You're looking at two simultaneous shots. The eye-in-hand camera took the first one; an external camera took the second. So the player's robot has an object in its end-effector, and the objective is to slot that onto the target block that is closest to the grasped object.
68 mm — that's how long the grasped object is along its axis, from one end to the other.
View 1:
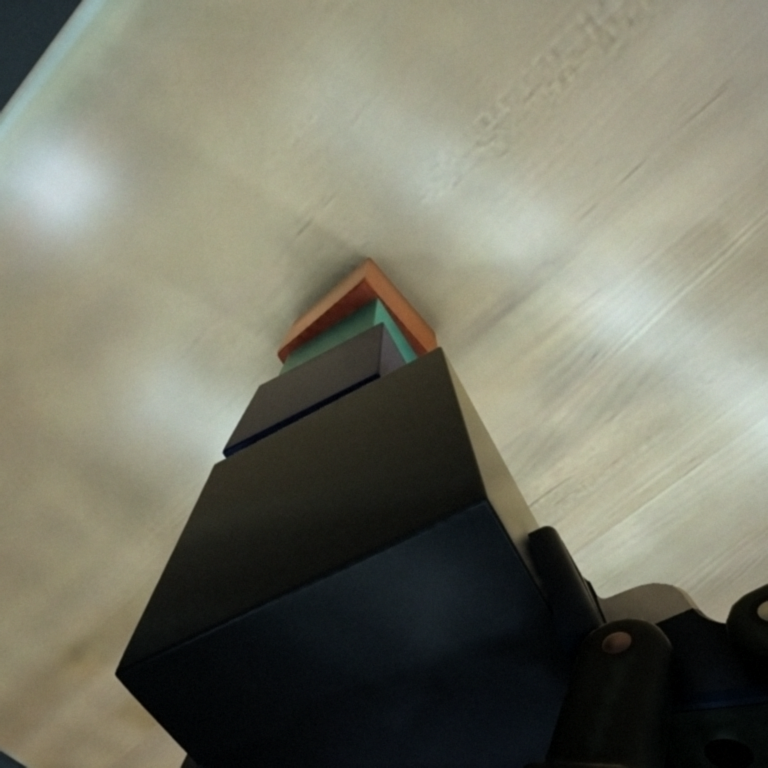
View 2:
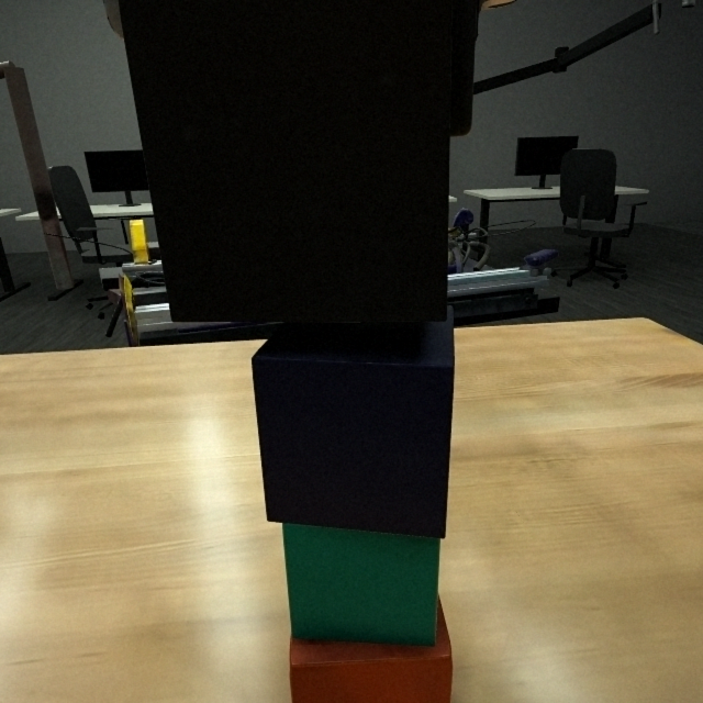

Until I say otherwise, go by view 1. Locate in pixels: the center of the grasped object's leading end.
(386, 504)
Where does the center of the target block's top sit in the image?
(343, 485)
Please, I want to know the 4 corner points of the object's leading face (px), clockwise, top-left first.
(213, 463), (440, 344), (548, 543), (341, 636)
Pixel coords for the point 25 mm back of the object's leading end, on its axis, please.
(388, 564)
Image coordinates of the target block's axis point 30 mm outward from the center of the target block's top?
(332, 550)
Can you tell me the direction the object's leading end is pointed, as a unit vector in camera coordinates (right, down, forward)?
[-0.02, -0.37, 0.93]
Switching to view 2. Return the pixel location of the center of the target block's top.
(364, 327)
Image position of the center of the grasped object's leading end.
(331, 290)
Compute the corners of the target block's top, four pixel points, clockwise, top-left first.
(301, 301), (454, 304), (456, 366), (247, 357)
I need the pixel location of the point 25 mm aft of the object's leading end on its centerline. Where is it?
(325, 201)
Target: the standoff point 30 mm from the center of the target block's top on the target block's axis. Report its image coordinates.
(362, 218)
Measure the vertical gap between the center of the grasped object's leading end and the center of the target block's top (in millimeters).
8.7
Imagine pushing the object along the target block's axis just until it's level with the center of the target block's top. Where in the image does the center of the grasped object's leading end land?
(332, 319)
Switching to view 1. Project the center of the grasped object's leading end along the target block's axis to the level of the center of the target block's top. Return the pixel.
(387, 487)
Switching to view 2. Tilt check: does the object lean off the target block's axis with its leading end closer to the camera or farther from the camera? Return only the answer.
closer
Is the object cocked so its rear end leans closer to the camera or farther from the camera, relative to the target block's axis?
farther
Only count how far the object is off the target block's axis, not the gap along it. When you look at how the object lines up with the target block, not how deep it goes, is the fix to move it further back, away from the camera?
No
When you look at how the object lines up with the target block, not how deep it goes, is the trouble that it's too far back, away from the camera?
Yes
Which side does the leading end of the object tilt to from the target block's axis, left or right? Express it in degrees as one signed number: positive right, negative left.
1
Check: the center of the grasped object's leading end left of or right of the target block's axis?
left
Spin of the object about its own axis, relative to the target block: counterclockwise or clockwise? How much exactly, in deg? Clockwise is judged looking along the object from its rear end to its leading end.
0°
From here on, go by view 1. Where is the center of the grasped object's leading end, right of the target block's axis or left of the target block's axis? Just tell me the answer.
right
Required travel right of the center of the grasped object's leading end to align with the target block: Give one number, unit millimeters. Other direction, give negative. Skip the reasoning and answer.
-12.3
